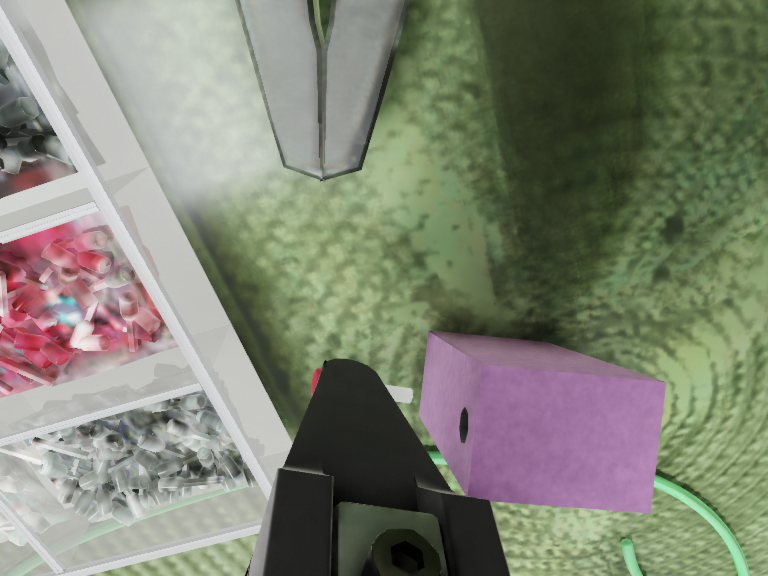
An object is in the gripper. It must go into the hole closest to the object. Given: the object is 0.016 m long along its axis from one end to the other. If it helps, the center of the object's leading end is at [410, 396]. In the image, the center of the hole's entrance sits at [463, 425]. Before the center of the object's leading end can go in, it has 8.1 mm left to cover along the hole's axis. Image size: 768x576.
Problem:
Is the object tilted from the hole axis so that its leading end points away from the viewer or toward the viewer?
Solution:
Away
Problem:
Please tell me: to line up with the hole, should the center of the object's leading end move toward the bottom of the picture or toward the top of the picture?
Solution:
Down
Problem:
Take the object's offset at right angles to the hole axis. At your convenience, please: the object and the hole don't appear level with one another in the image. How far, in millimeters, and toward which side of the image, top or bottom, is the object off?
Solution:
Toward the top, 3.6 mm
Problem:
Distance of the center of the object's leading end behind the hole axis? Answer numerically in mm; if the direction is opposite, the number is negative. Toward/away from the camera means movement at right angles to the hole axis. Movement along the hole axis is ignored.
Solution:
+2.1
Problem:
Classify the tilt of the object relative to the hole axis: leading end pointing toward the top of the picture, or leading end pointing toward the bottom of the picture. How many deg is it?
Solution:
Down, 2.5 deg
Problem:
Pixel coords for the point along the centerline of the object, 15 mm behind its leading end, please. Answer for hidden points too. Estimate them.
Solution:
[316, 383]
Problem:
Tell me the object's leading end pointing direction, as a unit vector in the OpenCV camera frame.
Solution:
[0.94, 0.19, 0.28]
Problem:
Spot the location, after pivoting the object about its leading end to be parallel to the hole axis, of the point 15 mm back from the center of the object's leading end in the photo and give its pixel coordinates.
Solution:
[314, 387]
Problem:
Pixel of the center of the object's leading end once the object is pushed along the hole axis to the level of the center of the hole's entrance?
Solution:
[461, 401]
